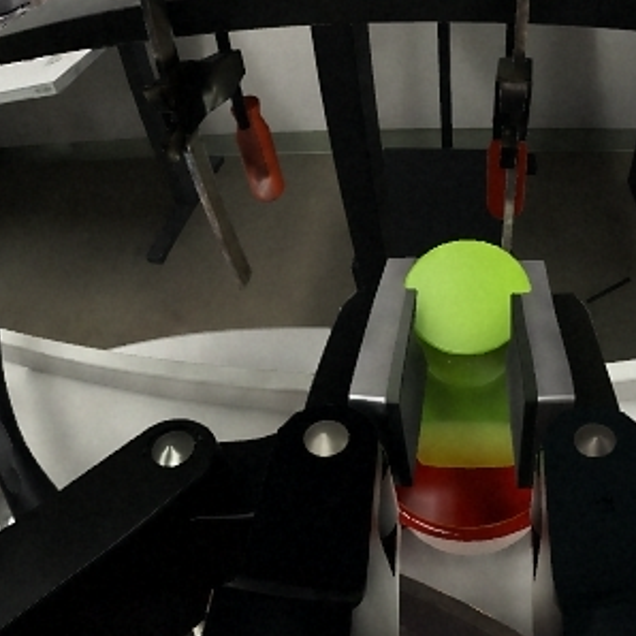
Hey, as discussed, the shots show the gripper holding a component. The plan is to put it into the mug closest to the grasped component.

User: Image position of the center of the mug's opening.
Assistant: [468, 427]
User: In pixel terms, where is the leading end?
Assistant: [470, 431]
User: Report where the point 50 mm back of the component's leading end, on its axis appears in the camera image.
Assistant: [469, 399]
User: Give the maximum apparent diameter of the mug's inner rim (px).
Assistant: 208 px
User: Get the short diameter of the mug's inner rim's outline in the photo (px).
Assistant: 184 px
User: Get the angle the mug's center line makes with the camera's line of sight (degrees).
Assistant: 23°
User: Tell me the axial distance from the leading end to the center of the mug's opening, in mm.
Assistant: 6 mm
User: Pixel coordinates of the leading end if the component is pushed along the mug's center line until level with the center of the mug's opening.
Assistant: [470, 437]
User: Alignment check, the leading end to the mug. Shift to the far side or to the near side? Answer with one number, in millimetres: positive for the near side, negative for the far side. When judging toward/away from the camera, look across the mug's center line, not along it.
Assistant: -4
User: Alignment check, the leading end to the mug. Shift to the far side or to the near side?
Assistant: Far side
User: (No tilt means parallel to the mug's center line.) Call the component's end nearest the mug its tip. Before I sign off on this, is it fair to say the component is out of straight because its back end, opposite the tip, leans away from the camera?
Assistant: No
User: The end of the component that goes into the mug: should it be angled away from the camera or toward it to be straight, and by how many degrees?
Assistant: Toward the camera, 11°
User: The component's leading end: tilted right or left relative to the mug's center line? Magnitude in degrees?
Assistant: 0°
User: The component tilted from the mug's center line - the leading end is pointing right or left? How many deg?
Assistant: 0°
